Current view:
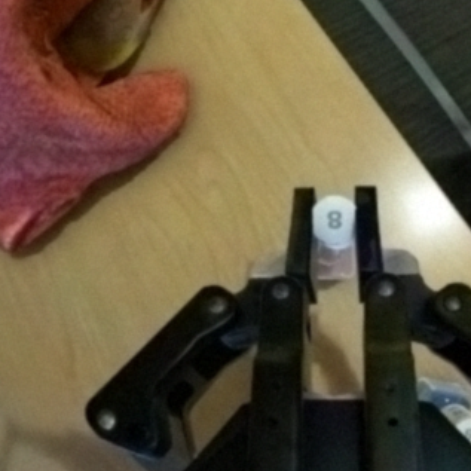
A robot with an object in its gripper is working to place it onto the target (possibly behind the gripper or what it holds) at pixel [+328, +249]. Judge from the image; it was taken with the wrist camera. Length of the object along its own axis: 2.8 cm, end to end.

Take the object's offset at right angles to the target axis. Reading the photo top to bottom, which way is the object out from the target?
Toward the top
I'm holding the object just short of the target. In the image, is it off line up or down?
up
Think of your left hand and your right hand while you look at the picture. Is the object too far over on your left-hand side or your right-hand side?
It's too far over on the right-hand side.
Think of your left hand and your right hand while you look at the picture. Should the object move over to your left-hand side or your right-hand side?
It should move over to the left-hand side.
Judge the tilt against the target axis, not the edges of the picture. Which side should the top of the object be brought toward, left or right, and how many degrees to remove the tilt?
Right, 4°
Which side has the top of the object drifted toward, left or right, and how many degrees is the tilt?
Left, 4°
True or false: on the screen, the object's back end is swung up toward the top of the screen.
False
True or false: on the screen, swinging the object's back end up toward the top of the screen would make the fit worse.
False
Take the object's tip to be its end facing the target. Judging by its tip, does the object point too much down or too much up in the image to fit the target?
up
